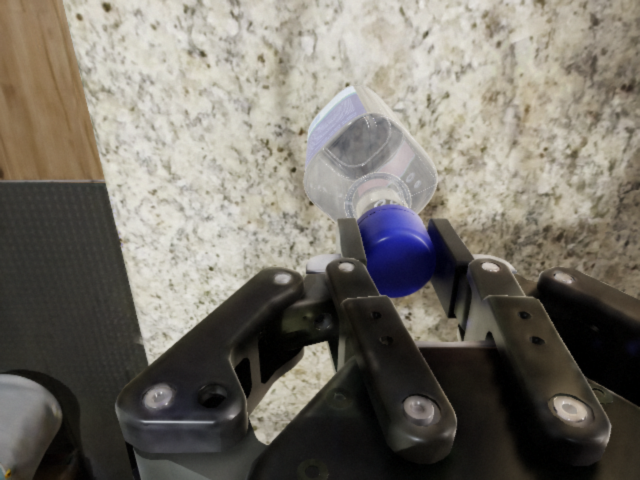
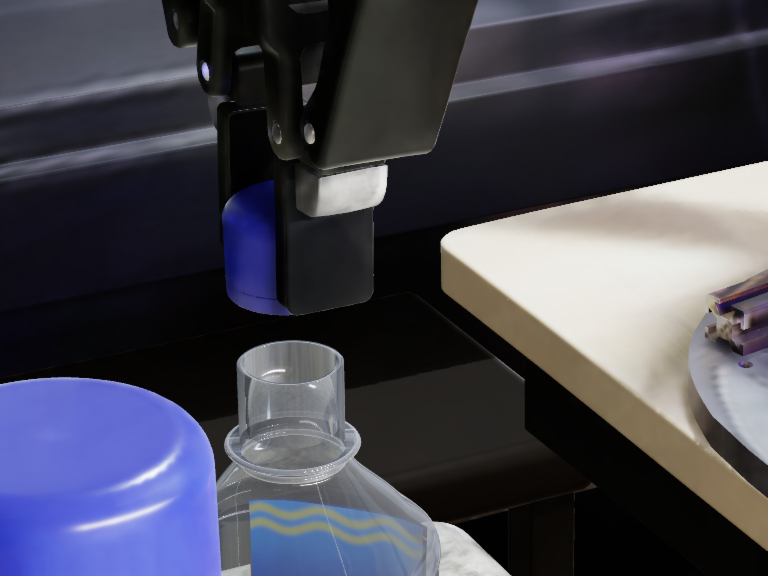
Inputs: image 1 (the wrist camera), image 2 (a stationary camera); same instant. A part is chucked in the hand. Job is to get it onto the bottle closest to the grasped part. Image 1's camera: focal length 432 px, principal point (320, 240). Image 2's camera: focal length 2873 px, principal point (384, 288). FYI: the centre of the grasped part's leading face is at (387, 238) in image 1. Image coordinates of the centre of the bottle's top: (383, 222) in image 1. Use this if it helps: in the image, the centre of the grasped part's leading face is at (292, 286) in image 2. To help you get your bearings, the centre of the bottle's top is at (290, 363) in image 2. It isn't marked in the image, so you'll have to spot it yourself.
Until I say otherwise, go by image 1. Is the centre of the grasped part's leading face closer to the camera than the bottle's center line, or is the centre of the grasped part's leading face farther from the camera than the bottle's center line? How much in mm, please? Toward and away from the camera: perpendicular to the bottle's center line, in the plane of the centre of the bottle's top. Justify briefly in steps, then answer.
Image 1: leading end at (387, 238), bottle at (383, 222)
Image 2: leading end at (292, 286), bottle at (290, 363)
Let g be the gap along the axis, d the offset away from image 1's camera, and s the offset to the right in image 1
s ≈ -0.4 mm
In image 1 it looks 6.7 mm out along the axis: 0.44 g + 0.9 d = 6.7
In image 2 it looks 17.7 mm out along the axis: 0.9 g - 0.29 d - 0.32 s = 17.7
Solving: g = 18.9 mm, d = -1.8 mm
=> 1.8 mm closer
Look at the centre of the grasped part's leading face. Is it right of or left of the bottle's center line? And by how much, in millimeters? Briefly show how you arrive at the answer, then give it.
Leading end at (387, 238), bottle at (383, 222)
Gap along the axis ≈ 18.9 mm
Pushed straight on, it lands at (381, 219)
Its miss has a component of 1.0 px left
Scale that way ≈ 2.28 px/mm
Offset = 1.0 / 2.28 = 0.4 mm
=> 0.4 mm left
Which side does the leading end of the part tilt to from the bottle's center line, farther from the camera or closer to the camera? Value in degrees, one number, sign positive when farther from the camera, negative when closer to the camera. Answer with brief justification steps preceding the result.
If it were straight, the part would be seen about 28° from end-on
It's seen about 31° from end-on
Its rear end leans 31 - 28 = 3° farther from the camera, so its leading end points closer to the camera
=> -3
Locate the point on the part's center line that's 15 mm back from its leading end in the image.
(393, 258)
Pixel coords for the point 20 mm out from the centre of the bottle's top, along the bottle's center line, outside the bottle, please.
(390, 242)
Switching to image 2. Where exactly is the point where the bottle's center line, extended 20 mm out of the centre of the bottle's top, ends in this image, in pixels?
(288, 285)
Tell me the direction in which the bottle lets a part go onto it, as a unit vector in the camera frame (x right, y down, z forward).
[0.01, 0.91, 0.41]
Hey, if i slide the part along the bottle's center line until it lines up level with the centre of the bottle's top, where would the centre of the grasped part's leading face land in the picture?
(294, 360)
